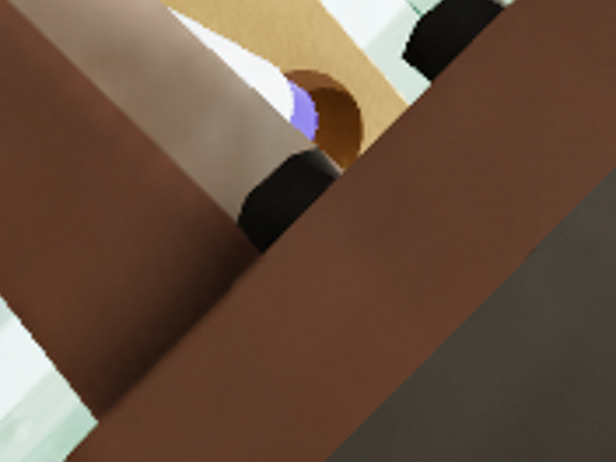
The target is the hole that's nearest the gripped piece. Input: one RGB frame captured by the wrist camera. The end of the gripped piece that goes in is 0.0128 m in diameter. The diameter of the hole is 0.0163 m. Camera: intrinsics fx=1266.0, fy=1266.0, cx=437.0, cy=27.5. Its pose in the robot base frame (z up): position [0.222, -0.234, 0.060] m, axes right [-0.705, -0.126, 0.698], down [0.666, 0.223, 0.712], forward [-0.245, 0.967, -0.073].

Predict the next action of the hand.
Swing the gripped piece's back end 22° right and 11° down in the image, pivoting on its leading end. Move the gripped piece 2.1 mm right. Then slide it straight in.
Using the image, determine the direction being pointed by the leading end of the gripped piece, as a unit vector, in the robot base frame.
[-0.28, 0.87, 0.40]
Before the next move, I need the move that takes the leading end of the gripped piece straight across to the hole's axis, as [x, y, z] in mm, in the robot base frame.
[-1.2, -0.2, 1.7]
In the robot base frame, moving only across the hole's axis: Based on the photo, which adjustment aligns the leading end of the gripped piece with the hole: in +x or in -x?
-x
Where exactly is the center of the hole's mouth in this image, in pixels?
x=302, y=131
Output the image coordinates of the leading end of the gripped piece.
x=277, y=126
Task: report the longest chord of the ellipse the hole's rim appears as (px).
125
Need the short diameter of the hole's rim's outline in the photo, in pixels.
122
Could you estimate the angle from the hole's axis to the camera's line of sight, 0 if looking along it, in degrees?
6
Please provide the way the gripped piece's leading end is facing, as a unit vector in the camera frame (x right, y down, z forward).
[0.36, 0.29, 0.88]
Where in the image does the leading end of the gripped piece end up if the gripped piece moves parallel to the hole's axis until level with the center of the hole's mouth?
x=286, y=128
